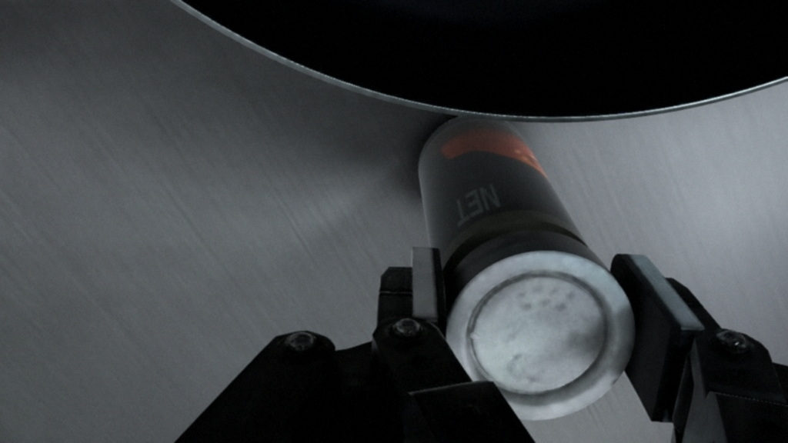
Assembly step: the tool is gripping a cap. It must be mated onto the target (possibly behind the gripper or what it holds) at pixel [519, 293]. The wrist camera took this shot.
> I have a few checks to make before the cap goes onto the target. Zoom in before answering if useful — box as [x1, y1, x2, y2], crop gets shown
[330, 90, 680, 440]
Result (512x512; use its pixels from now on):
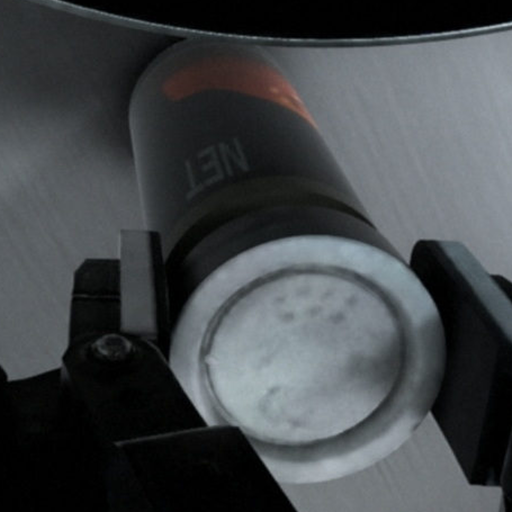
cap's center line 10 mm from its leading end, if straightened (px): (301, 363)
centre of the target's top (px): (276, 297)

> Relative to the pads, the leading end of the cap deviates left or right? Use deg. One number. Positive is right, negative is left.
-1
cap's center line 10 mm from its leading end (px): (301, 357)

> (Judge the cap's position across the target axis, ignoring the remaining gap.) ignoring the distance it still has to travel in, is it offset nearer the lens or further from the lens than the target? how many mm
nearer the lens, 2.8 mm

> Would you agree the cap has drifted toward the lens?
Yes
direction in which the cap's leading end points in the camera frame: [-0.01, -0.34, 0.94]
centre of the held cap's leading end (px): (289, 325)
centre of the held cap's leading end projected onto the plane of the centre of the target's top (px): (274, 283)

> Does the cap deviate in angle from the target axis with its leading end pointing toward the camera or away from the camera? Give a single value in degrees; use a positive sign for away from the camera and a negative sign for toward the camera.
5

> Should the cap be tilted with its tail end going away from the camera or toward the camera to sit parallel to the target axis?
away
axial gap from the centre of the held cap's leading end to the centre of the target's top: 12.9 mm

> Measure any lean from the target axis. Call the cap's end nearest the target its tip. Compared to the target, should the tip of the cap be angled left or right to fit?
Right.

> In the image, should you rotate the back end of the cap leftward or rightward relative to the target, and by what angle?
Leftward, 2°
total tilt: 5°
